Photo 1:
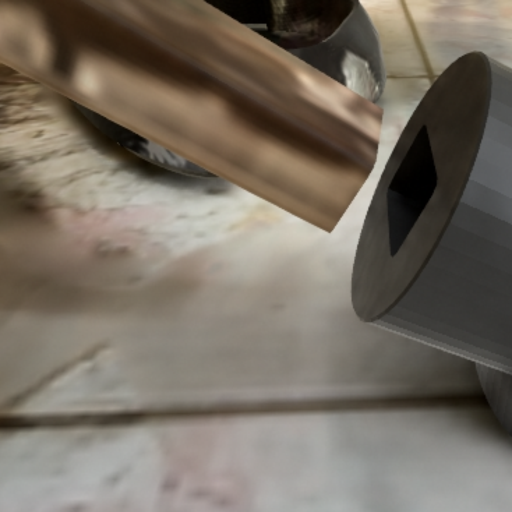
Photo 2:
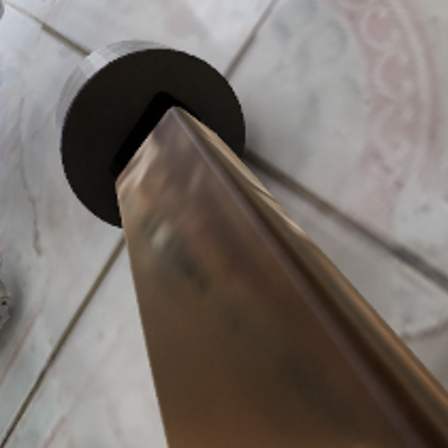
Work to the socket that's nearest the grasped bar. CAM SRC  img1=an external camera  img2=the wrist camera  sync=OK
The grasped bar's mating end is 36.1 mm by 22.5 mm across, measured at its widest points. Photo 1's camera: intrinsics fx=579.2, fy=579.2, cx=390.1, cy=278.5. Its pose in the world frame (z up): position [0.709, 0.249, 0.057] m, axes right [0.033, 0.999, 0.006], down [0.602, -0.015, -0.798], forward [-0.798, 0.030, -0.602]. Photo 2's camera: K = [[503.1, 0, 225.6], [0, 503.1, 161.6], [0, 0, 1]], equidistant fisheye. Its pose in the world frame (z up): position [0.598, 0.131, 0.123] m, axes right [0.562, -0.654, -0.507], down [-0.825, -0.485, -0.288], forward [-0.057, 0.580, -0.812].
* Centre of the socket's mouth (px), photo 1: (408, 187)
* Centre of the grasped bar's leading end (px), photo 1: (357, 168)
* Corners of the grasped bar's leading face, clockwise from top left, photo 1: (384, 105), (376, 166), (327, 238), (344, 169)
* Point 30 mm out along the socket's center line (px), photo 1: (297, 138)
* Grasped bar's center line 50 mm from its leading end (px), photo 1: (165, 56)
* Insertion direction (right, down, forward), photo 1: [0.89, 0.34, 0.30]
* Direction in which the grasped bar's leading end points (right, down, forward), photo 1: [0.85, 0.44, 0.29]
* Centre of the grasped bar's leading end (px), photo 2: (167, 161)
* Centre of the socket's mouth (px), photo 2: (157, 145)
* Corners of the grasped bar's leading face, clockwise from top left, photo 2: (173, 102), (222, 138), (162, 217), (111, 185)
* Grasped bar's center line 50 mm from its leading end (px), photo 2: (195, 222)
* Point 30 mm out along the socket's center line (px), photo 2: (179, 171)
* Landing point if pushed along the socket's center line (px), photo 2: (158, 150)
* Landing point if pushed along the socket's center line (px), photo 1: (405, 189)
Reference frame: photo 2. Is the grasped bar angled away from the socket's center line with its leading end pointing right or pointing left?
Right
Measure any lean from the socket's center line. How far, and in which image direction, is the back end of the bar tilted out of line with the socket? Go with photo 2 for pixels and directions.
6° to the left
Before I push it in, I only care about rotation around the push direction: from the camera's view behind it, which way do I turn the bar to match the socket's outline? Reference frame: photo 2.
Counterclockwise
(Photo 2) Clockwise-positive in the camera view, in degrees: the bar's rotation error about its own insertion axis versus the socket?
2°
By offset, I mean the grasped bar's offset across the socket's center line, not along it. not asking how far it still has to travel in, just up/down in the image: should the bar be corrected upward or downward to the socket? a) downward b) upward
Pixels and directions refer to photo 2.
b
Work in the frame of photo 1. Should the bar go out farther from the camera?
No
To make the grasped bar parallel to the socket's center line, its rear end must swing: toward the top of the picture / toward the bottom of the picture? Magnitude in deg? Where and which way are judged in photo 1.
Down, 6°
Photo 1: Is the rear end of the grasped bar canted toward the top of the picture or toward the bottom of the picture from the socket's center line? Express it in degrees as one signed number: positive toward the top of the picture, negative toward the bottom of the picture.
6
